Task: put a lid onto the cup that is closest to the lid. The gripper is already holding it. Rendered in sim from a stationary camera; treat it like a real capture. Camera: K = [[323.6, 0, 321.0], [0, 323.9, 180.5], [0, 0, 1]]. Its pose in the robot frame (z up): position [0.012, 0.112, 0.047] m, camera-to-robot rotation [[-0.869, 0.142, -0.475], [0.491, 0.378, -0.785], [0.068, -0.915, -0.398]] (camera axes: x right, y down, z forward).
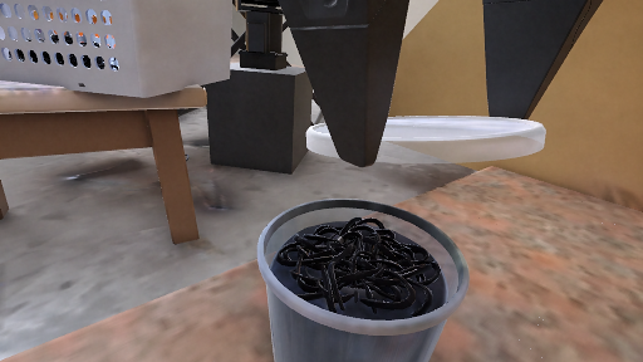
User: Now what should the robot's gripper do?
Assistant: Tilt the lid's upper end 8° right and 7° toward the camera, pivoting on its bottom. Shift the lid 13.4 mm left and 18.1 mm toward the camera. Then slide it straight on.

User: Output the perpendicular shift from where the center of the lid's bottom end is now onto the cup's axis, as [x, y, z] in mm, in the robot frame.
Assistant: [22.2, 3.8, 0.0]

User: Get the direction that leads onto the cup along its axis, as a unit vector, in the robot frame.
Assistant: [0.00, 0.00, -1.00]

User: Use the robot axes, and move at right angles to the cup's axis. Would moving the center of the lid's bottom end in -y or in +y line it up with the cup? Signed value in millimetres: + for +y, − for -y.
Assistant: 3.8

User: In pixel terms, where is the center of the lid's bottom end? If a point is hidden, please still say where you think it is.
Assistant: (414, 141)

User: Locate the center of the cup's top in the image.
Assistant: (361, 243)

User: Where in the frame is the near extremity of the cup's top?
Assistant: (340, 322)

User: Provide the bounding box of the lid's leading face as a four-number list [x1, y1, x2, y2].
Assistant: [307, 129, 544, 163]

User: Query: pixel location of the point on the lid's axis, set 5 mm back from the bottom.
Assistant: (414, 127)

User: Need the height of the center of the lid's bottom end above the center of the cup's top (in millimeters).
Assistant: 38.1 mm

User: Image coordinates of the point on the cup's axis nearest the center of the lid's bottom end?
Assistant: (374, 149)

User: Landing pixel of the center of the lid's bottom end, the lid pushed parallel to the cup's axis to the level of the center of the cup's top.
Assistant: (398, 226)

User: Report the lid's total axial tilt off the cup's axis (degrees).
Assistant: 11°
